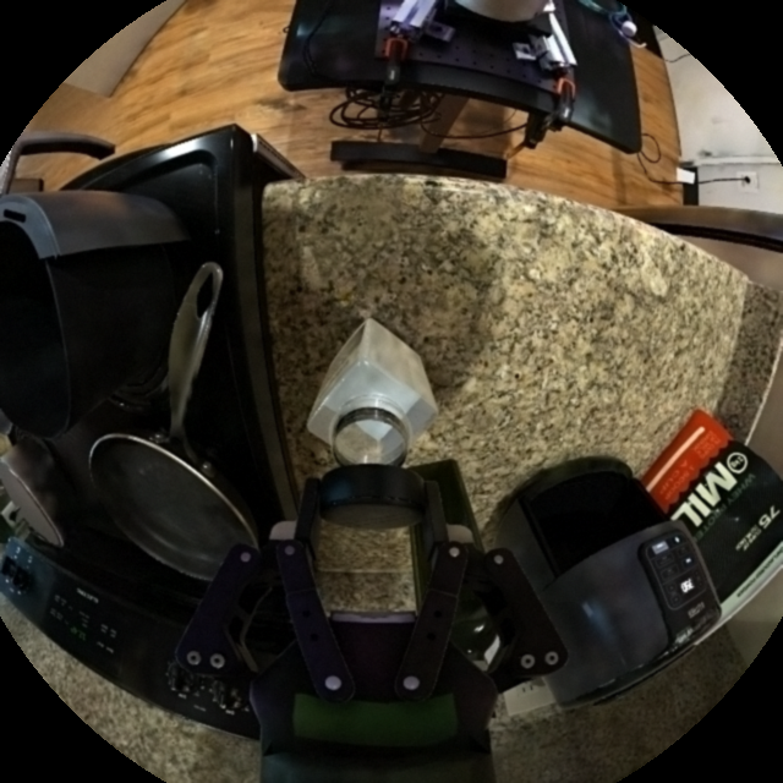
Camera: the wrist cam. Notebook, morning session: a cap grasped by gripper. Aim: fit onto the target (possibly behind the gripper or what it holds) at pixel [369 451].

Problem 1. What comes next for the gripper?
Tilt the cap's tail end 26 degrees toward the camera, pivoting on its leading end. Shift the cap 2 mm left and 1 mm away from the camera. Then slide it straight on.
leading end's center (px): (372, 484)
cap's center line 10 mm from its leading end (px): (372, 502)
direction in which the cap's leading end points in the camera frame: [-0.01, -0.79, 0.62]
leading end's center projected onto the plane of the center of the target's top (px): (373, 450)
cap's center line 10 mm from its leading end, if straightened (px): (372, 497)
